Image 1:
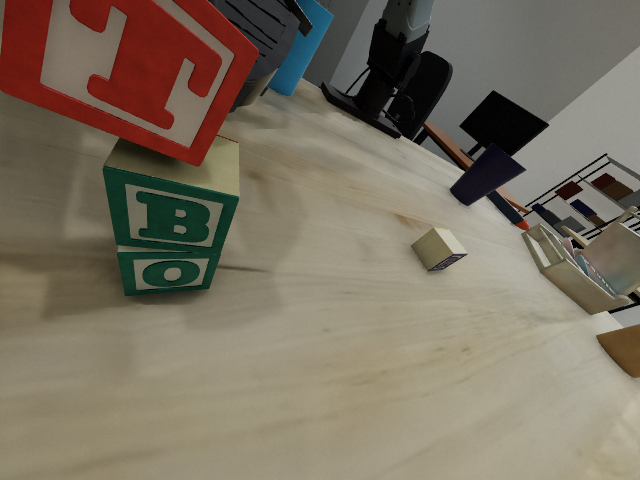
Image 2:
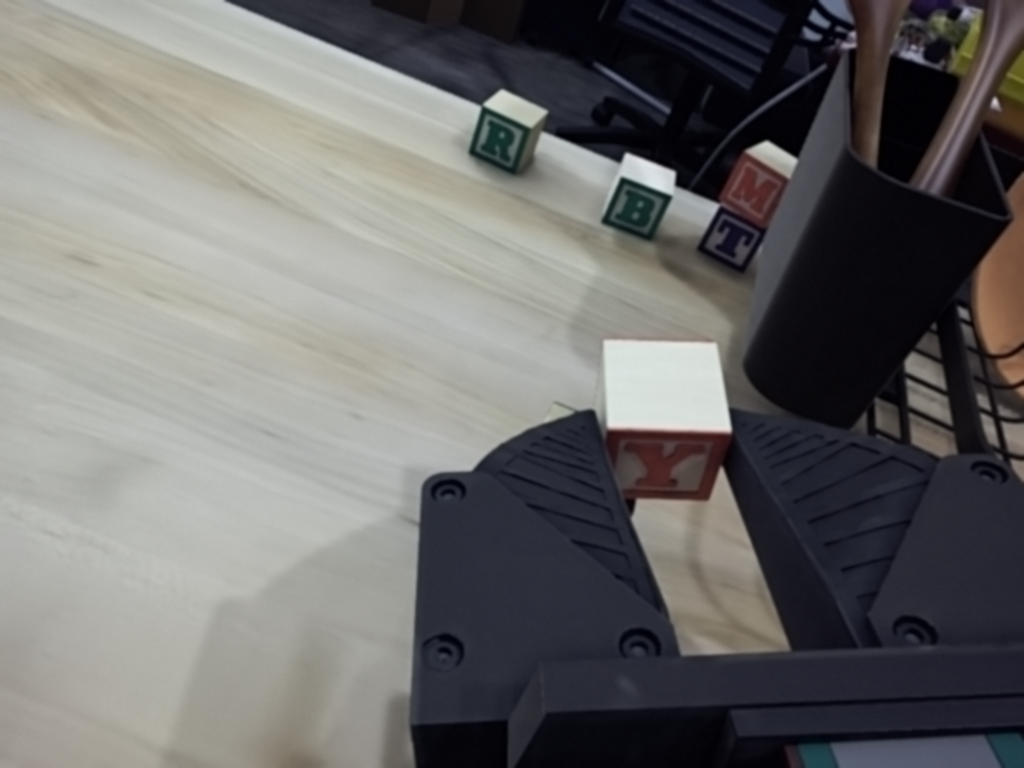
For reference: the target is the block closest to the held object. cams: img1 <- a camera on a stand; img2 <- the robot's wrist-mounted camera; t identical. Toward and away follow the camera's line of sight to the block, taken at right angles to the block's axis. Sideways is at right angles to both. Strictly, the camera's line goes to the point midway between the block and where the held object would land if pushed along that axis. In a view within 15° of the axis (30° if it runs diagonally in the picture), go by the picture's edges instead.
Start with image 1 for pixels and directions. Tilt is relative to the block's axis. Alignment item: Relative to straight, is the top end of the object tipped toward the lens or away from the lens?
The top end is tipped 9° away from the lens.
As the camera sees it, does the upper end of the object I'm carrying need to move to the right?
No
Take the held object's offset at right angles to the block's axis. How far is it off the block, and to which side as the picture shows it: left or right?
13.7 mm to the left
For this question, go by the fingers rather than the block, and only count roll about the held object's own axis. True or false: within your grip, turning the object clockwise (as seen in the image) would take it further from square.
True
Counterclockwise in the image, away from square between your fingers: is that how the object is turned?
No
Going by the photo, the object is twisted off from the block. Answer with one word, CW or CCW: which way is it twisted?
CCW
